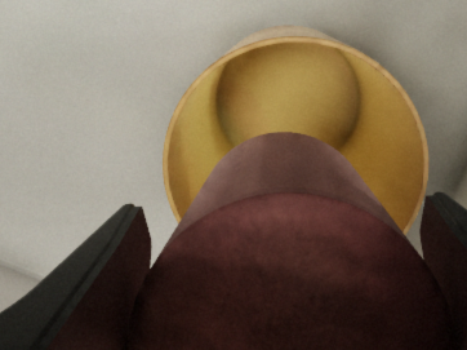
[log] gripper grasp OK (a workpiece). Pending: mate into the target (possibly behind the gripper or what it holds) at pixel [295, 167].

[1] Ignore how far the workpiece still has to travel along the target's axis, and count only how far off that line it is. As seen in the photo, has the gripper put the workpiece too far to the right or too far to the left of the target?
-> It has put it too far to the left.
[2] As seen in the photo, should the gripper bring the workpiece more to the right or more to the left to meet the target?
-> It should bring it more to the right.
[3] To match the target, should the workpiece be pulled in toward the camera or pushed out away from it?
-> Pulled in
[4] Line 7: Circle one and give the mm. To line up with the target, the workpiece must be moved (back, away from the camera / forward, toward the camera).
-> Forward, toward the camera, 3.5 mm
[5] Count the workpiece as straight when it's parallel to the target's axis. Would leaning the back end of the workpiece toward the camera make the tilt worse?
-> Yes
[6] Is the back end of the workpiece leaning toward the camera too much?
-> Yes
